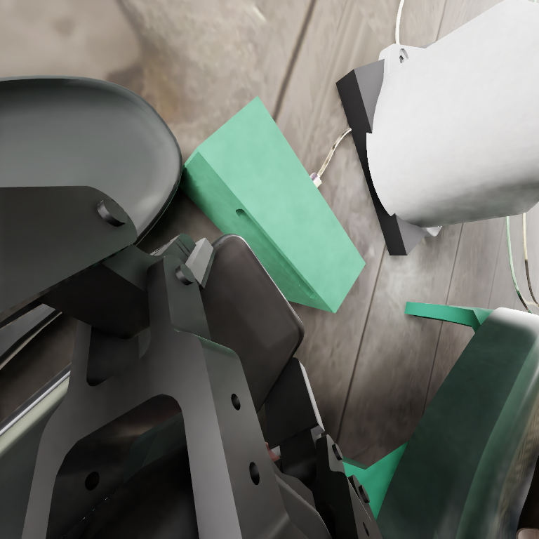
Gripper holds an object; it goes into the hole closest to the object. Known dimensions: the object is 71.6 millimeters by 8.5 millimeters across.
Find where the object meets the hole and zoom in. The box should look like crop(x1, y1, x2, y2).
crop(60, 70, 390, 400)
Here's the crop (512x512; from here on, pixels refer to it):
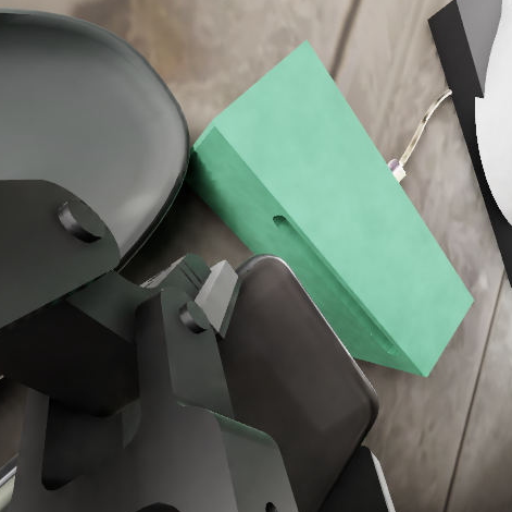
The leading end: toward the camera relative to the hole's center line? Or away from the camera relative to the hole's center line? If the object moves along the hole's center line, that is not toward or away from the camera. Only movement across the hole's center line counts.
Toward
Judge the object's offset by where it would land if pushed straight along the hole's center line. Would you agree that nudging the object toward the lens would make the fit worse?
Yes
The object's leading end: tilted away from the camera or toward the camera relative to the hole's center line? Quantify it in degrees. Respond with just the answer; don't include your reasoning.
Away, 12 degrees
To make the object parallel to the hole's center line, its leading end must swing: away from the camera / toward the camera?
Toward
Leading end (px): (330, 331)
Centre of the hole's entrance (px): (342, 293)
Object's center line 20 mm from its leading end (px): (293, 375)
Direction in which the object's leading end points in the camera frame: [0.56, -0.64, 0.52]
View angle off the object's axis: 61 degrees
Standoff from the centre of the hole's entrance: 15.5 mm
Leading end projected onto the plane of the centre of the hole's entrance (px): (355, 297)
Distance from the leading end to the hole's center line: 6.7 mm
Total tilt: 13 degrees
